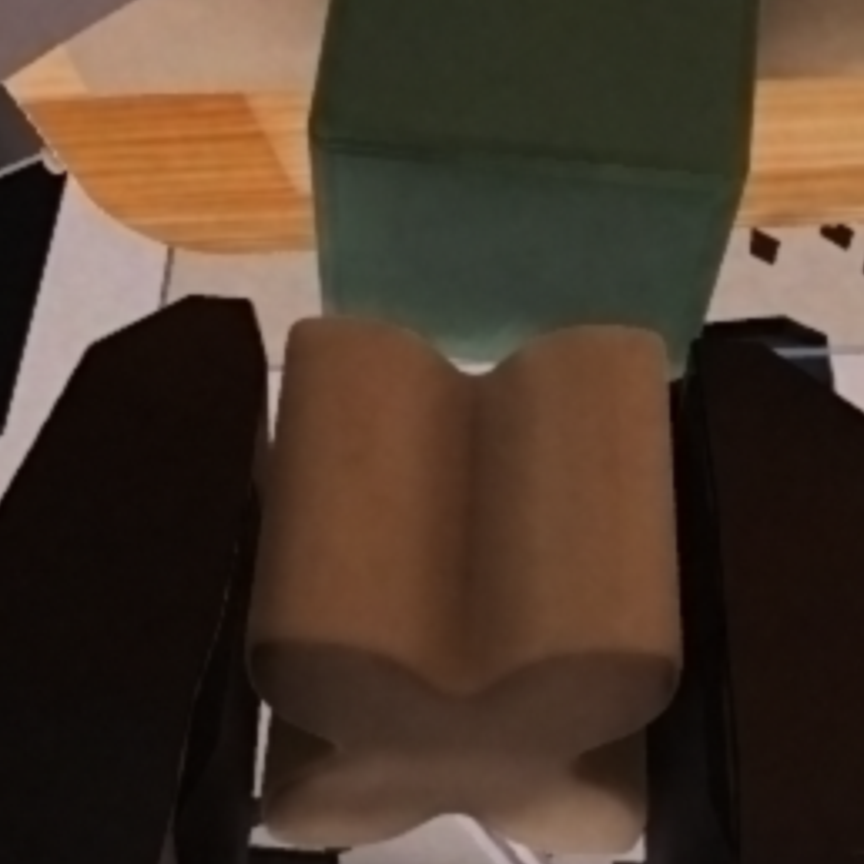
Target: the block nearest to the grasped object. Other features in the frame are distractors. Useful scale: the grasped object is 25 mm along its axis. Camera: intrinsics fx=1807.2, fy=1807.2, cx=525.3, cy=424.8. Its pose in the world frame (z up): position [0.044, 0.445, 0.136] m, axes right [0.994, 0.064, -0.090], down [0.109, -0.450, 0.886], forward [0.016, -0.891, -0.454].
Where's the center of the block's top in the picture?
(512, 278)
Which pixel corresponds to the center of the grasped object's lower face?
(471, 437)
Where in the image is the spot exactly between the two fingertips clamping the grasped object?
(472, 430)
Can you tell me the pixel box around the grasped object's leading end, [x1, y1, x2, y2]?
[285, 300, 671, 554]
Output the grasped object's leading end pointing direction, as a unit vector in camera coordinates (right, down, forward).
[0.01, -0.76, 0.65]
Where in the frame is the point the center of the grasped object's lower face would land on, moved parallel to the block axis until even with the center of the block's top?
(490, 274)
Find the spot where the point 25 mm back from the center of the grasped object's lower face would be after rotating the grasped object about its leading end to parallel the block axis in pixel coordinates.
(429, 796)
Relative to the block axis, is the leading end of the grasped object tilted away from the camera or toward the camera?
away
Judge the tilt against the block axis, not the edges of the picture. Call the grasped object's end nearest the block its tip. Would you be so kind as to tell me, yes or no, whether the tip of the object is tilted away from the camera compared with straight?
Yes
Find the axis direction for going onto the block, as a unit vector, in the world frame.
[0.00, 0.00, -1.00]
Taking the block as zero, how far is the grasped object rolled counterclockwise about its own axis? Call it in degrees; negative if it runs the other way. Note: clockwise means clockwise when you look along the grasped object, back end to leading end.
1
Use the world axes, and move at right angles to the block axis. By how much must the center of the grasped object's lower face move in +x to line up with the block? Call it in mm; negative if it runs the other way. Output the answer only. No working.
2
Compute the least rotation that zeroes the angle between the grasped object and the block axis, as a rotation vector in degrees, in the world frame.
[14, -3, 0]
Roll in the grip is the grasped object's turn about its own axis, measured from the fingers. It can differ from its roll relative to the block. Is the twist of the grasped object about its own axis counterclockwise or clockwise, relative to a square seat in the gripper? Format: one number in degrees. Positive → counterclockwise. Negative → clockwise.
2
